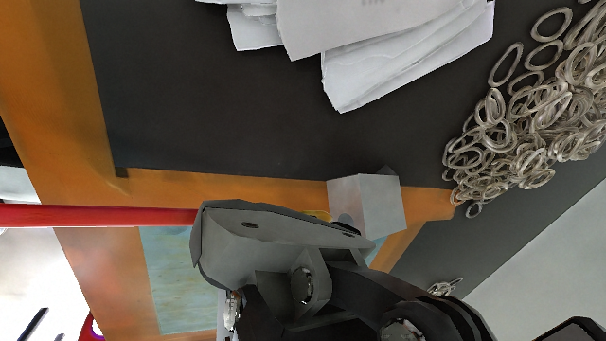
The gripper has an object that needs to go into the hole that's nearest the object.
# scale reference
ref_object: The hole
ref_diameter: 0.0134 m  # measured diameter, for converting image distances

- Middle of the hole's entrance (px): x=345, y=223
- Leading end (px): x=333, y=218
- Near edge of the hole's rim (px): x=353, y=222
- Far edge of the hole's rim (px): x=337, y=224
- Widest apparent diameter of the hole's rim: 21 px
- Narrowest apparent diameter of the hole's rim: 16 px
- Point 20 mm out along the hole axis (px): x=325, y=227
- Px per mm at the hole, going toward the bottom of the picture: 1.6
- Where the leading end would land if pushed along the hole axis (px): x=340, y=216
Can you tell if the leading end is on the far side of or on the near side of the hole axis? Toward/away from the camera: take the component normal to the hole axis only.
Far side
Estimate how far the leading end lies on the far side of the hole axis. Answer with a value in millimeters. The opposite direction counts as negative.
2.7
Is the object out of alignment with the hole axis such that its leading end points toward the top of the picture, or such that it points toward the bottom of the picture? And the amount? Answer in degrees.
Down, 6 degrees
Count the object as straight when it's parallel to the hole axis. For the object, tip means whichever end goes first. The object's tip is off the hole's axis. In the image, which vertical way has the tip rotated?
Down
